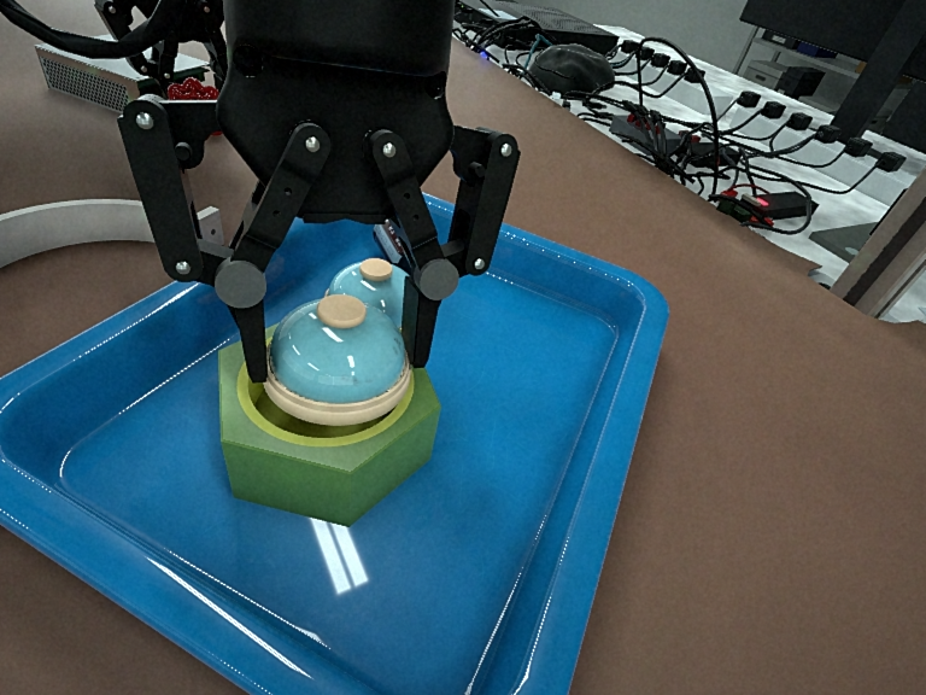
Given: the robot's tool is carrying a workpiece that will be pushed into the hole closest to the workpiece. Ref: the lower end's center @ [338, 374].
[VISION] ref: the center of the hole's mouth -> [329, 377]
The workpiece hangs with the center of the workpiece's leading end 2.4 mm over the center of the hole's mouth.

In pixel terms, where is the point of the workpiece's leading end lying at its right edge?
[408, 375]

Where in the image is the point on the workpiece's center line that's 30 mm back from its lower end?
[341, 323]

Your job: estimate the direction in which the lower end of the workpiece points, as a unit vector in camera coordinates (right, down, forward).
[-0.19, 0.78, 0.60]

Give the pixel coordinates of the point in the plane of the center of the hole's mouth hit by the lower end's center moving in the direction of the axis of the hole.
[338, 378]

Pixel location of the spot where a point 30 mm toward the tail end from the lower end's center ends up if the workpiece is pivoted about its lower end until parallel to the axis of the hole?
[338, 326]

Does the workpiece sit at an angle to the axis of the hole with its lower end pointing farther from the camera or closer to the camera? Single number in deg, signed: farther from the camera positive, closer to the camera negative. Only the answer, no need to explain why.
-3

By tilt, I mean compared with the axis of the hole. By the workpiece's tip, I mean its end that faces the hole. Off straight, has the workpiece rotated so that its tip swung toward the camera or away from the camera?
Toward the camera

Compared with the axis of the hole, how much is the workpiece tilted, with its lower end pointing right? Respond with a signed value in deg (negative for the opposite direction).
-2

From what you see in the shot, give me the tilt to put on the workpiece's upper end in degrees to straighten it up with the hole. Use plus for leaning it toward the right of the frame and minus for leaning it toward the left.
-2°
